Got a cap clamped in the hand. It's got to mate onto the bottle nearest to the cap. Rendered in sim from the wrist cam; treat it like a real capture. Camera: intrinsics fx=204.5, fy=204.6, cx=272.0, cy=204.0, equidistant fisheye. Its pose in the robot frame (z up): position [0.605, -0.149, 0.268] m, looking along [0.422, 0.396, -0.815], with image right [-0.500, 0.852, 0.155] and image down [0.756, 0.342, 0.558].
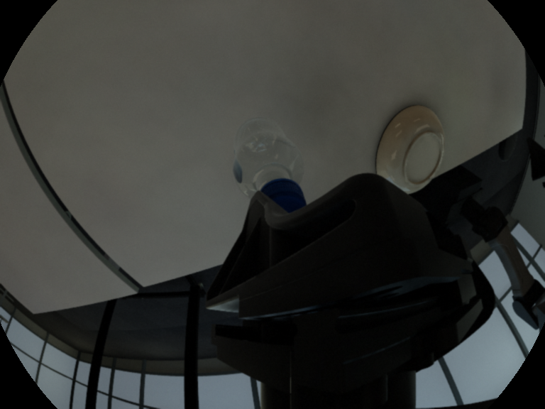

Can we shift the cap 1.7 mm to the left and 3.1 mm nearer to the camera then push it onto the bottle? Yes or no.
No. Swing the cap's rear end 4° to the right and 4° nearer to the camera, pivoting on its leading end. Then make that move, and guide it straight on.
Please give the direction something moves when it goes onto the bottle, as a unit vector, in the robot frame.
[0.00, 0.00, -1.00]
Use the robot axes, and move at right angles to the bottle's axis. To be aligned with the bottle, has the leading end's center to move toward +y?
No
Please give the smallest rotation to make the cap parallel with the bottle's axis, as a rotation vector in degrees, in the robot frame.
[0, -6, 0]
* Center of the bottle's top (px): (276, 193)
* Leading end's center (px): (280, 197)
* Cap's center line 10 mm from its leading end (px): (282, 206)
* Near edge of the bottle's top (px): (271, 177)
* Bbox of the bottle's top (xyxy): [258, 176, 294, 208]
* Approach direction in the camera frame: [-0.15, -0.56, 0.82]
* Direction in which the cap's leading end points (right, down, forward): [-0.11, -0.64, 0.76]
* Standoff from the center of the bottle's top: 1.7 mm
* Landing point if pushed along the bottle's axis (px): (280, 195)
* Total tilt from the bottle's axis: 6°
